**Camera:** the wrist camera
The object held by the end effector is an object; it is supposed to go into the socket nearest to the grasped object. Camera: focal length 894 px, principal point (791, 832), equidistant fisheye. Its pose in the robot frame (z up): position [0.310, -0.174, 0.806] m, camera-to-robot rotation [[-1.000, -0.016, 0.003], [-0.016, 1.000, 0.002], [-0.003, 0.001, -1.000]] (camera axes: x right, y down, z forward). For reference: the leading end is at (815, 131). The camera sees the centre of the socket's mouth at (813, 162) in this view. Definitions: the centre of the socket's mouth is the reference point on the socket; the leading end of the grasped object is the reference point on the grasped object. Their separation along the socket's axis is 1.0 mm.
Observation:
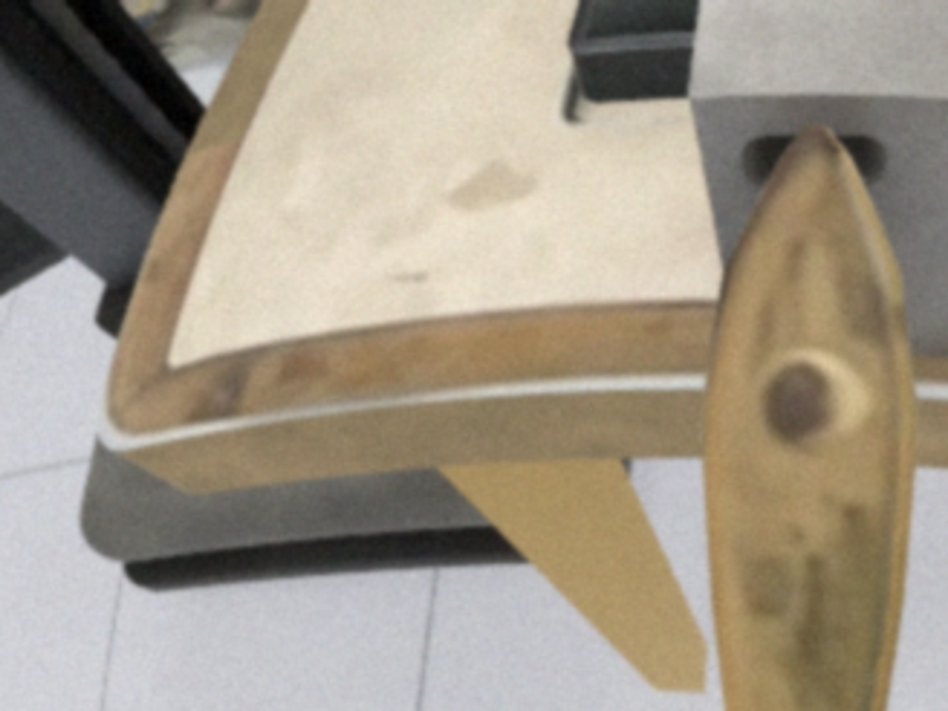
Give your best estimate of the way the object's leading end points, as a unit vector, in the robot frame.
[0.00, -0.95, 0.31]
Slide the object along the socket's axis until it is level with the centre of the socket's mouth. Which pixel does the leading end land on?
(815, 126)
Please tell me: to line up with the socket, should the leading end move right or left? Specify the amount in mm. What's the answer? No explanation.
Left, 0.2 mm
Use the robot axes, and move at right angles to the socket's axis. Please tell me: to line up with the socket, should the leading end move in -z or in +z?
-z
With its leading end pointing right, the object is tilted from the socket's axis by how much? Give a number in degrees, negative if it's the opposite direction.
0
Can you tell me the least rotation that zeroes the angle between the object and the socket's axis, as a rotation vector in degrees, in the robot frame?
[18, 0, 0]
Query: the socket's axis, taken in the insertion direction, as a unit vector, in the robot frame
[0.00, -1.00, 0.00]
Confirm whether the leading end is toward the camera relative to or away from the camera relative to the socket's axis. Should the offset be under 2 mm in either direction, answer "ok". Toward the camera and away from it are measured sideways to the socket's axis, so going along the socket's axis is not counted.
Toward
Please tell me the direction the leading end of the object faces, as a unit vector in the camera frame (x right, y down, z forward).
[0.01, -0.95, -0.31]
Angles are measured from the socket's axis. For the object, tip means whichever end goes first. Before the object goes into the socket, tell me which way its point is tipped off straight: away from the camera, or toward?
Toward
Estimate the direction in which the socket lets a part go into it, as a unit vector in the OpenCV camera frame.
[0.02, -1.00, 0.00]
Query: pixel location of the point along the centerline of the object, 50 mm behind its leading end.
(809, 563)
